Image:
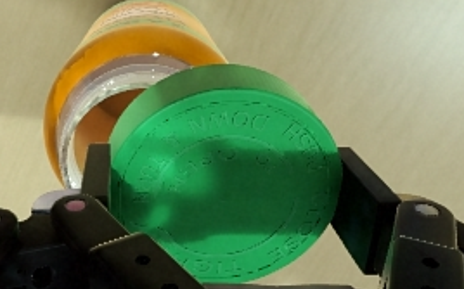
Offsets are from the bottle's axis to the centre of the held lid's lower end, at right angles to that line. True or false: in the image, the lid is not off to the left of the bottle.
True
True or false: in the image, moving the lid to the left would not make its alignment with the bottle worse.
True
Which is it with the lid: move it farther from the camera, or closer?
Move it farther from the camera, 3.1 mm.
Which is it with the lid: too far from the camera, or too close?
Too close to the camera, 3.1 mm.
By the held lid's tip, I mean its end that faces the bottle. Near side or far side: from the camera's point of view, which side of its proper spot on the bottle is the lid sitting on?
Near side
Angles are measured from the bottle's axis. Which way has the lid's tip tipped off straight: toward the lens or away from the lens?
Toward the lens, by 9°.
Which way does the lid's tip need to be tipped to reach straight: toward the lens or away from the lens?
Away from the lens, by 9°.
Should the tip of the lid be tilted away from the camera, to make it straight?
Yes
